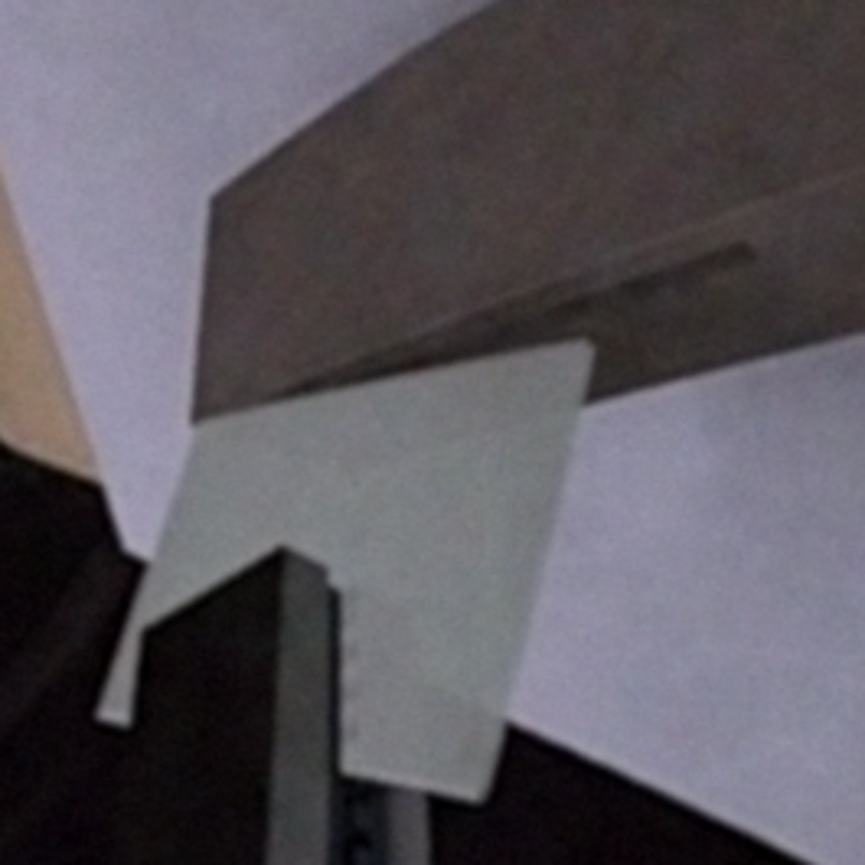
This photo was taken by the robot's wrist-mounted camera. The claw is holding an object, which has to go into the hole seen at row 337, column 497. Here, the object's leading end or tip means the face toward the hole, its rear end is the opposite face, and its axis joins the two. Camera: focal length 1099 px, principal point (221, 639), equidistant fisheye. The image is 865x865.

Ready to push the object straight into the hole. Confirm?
No. Swing the object's rear end 12° right and 3° farther from the camera, pivoting on its leading end. Shift the object 14.9 mm right and 2.9 mm farther from the camera. Then push it straight in.
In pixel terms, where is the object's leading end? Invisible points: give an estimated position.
(360, 387)
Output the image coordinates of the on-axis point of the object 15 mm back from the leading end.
(322, 515)
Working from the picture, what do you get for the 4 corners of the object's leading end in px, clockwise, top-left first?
(198, 421), (588, 336), (595, 342), (205, 425)
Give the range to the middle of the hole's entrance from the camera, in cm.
12.4 cm
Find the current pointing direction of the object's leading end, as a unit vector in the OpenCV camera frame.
[0.29, -0.94, 0.16]
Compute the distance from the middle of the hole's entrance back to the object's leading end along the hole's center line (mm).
7.7 mm
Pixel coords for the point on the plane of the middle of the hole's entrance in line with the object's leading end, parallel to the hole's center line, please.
(362, 322)
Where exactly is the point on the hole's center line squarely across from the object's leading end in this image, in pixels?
(497, 401)
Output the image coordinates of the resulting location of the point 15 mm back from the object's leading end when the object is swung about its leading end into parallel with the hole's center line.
(354, 522)
